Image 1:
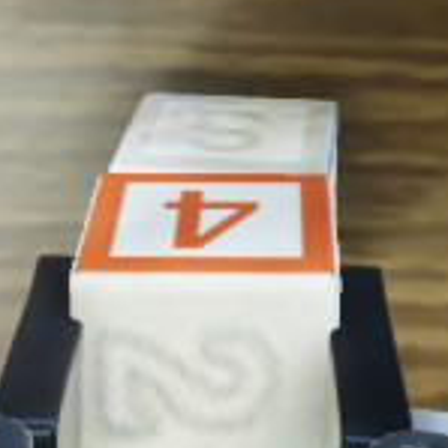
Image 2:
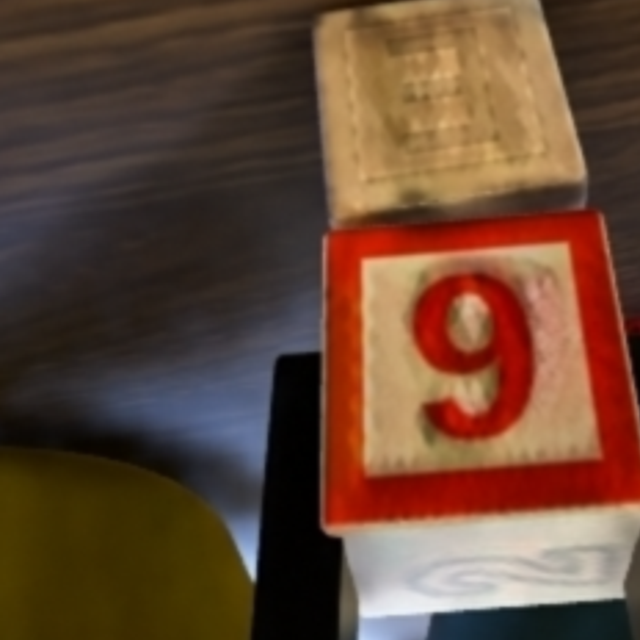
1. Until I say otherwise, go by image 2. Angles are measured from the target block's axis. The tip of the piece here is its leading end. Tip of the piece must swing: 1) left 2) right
1
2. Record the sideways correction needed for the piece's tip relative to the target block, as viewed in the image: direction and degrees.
Left, 5°
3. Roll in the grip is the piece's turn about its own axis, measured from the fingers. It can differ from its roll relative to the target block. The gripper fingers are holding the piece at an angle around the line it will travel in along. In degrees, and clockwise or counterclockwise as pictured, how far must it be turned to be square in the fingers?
2 degrees, clockwise
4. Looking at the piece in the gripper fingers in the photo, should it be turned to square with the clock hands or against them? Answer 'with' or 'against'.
with
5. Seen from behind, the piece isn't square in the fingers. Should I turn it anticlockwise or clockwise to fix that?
clockwise
